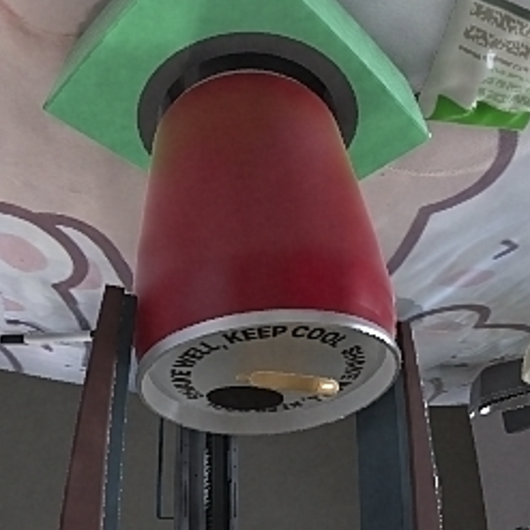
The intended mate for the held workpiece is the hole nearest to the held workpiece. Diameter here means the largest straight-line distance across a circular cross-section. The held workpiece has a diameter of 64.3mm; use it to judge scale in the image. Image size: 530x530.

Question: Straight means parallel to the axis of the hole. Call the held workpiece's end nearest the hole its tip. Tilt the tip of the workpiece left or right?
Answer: Right
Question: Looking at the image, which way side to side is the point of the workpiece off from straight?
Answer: Left
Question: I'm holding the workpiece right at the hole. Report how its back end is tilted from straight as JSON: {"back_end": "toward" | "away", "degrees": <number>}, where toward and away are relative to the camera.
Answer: {"back_end": "toward", "degrees": 8}
